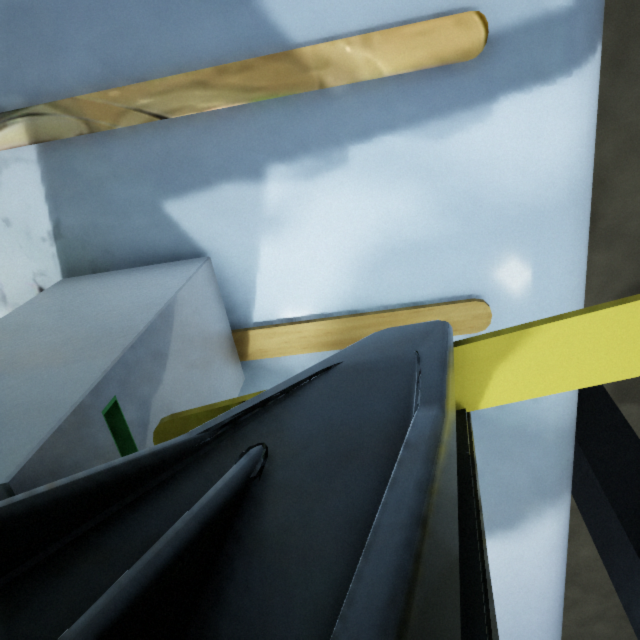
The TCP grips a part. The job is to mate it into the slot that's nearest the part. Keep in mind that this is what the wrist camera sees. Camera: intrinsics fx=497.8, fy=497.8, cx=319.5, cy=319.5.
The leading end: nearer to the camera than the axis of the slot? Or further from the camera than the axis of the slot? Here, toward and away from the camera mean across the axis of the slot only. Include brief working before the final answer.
Leading end at (158, 448), slot at (124, 441)
Gap along the axis ≈ 3.7 mm
Pushed straight in, it lands at (140, 450)
Its miss has a component of 15.2 px further from the camera
Scale that way ≈ 2.96 px/mm
Offset = 15.2 / 2.96 = 5.1 mm
Answer: Further
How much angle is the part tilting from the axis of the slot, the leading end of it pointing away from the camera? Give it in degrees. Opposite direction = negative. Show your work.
If it were straight, the part would be seen about 62° from end-on
It's seen about 58° from end-on
Its back end leans 62 - 58 = 4° nearer to the camera, so its leading end points further from the camera
Answer: 4
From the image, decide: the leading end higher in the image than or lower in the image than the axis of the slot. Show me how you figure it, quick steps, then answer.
Leading end at (158, 448), slot at (124, 441)
Gap along the axis ≈ 3.7 mm
Pushed straight in, it lands at (140, 450)
Its miss has a component of 10.1 px toward the bottom of the picture
Scale that way ≈ 5.62 px/mm
Offset = 10.1 / 5.62 = 1.8 mm
Answer: Lower
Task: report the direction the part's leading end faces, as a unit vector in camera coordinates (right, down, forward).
[-0.95, 0.26, 0.20]
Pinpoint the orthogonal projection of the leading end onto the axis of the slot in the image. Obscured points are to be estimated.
(144, 439)
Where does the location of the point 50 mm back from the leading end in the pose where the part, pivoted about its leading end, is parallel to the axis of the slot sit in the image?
(431, 422)
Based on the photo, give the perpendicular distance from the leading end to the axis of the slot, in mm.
5.4 mm
